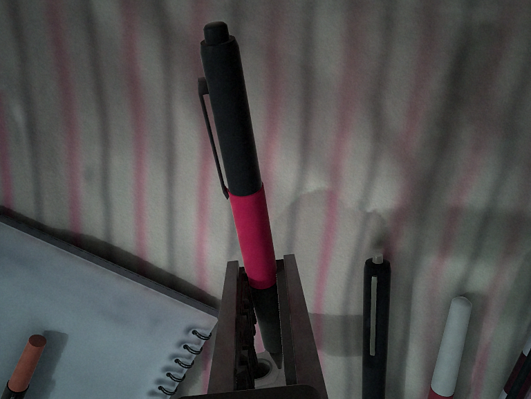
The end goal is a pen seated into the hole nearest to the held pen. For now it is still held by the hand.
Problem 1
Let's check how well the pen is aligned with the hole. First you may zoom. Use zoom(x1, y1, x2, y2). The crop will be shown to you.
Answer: zoom(190, 259, 330, 399)
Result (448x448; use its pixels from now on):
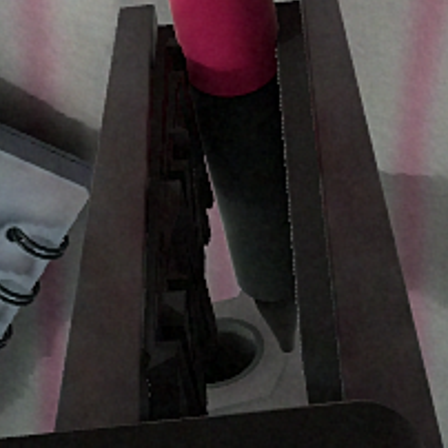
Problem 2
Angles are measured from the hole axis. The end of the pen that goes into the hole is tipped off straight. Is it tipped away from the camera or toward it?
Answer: away
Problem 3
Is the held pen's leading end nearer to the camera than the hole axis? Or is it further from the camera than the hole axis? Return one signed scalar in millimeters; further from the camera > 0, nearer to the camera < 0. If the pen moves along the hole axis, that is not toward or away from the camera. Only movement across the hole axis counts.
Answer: -3
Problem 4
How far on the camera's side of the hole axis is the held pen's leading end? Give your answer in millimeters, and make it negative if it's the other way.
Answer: 3
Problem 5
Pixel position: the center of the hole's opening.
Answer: (215,352)
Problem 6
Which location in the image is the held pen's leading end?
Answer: (287,345)
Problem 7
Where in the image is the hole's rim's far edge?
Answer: (210,324)
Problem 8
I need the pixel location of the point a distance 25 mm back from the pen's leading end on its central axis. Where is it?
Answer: (264,223)
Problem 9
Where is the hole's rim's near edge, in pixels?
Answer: (220,382)
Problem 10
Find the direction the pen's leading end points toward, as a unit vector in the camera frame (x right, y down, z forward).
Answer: [0.13, 0.80, 0.58]
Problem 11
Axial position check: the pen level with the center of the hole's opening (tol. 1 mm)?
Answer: yes
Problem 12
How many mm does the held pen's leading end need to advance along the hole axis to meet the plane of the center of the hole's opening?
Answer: 1 mm
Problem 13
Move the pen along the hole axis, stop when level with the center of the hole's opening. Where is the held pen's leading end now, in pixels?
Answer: (288,350)
